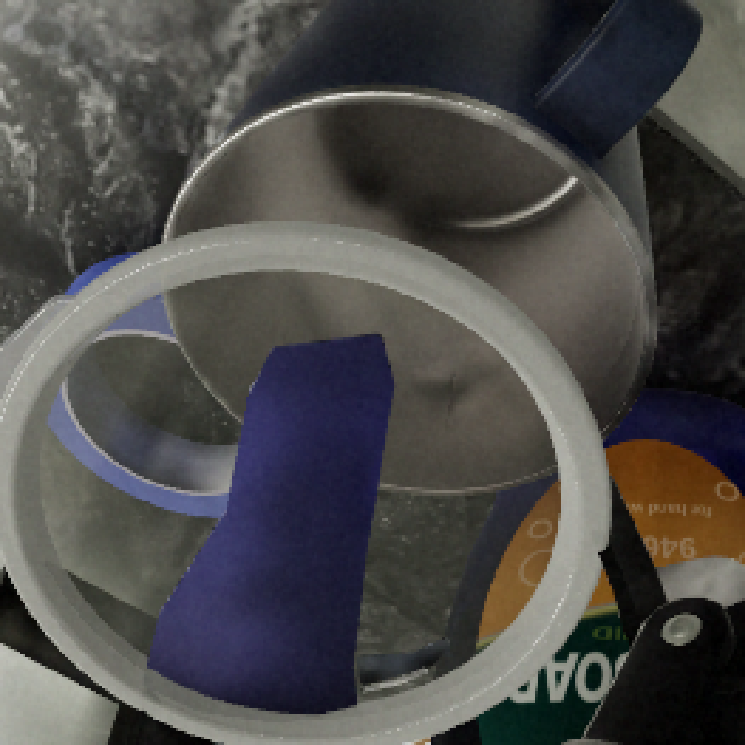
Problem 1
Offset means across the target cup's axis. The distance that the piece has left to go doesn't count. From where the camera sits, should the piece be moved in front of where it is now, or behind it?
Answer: in front
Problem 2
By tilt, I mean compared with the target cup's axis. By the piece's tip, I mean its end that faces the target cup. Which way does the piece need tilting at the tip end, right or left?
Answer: Right
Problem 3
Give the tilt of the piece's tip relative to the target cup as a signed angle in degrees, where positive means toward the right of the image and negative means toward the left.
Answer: -6.3°
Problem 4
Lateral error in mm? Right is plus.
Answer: -6.8 mm
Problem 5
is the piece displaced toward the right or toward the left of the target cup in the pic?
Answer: toward the left
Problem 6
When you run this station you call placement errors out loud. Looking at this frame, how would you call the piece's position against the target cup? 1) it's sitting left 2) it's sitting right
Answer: 1
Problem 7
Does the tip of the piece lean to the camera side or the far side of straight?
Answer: It leans to the far side, by 19.9°.
